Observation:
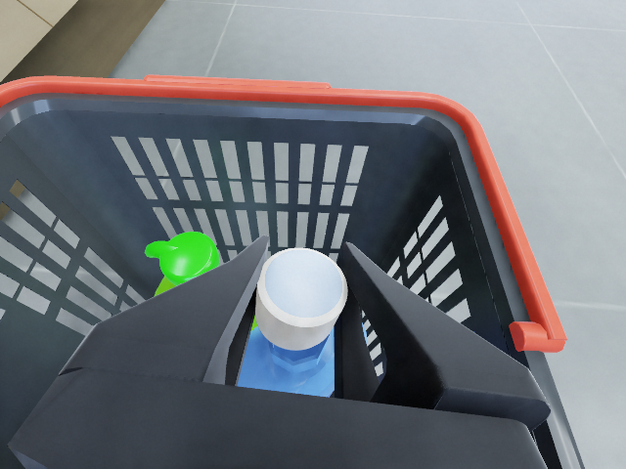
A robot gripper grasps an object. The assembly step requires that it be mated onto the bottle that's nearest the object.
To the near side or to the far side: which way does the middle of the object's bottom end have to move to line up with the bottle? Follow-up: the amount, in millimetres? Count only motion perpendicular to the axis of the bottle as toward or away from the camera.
6.0 mm to the near side

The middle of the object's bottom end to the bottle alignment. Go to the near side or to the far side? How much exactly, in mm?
6.0 mm to the near side

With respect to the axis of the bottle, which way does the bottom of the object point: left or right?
Left

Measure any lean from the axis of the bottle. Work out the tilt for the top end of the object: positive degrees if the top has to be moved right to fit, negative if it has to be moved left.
-8.3°

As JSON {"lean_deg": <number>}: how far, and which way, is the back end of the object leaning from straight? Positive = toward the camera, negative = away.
{"lean_deg": -7.6}

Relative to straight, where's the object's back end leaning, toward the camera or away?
It's leaning away from the camera.
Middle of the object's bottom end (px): (295, 311)
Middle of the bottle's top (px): (297, 331)
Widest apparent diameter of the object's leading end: 80 px
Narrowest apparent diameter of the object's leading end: 73 px
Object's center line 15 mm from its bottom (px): (301, 291)
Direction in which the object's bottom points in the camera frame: [-0.18, 0.64, 0.75]
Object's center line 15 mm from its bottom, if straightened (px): (294, 296)
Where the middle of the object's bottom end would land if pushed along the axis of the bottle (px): (295, 316)
